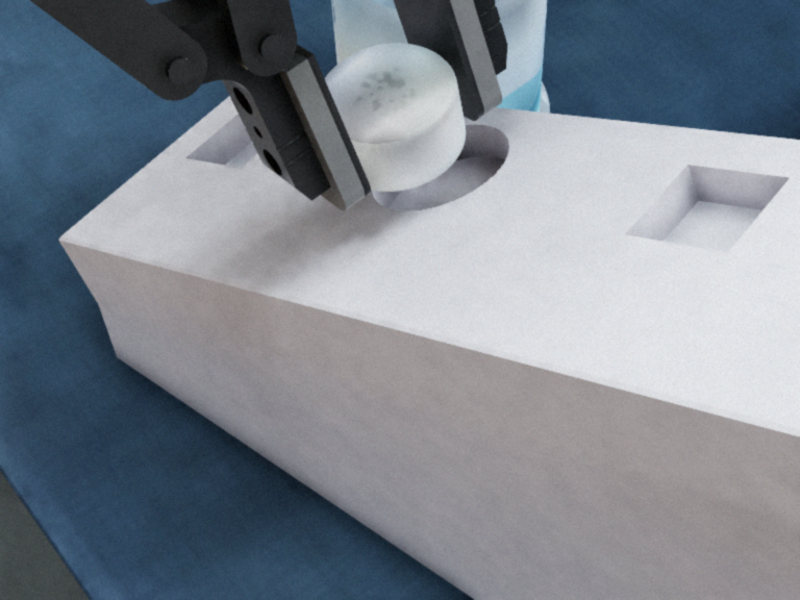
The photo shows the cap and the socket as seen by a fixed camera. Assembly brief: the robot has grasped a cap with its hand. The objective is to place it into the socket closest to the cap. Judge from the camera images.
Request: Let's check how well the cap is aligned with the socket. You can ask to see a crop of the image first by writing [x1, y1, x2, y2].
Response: [250, 20, 550, 320]
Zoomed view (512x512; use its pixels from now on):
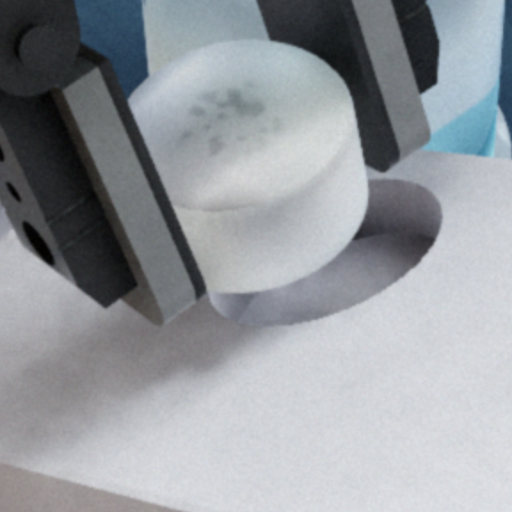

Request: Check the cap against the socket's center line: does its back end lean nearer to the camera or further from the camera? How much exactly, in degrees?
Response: 18° nearer

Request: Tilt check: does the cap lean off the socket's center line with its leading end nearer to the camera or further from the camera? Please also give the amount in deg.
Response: 18° further

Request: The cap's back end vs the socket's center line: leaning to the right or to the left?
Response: Right

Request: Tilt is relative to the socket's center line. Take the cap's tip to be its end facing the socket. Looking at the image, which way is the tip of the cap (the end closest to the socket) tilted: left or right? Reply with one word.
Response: left

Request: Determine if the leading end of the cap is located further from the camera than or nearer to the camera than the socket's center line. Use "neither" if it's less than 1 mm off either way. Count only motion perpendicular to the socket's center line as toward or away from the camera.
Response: Nearer

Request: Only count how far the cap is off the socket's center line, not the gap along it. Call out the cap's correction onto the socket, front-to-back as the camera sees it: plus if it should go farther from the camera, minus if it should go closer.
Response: +2.7 mm

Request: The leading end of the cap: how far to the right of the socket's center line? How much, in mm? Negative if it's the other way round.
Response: -6.3
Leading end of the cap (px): (251, 205)
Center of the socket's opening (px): (324, 250)
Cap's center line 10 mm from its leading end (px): (238, 149)
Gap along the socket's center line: 11.6 mm
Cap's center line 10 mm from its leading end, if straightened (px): (222, 139)
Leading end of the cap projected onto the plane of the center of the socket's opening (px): (283, 278)
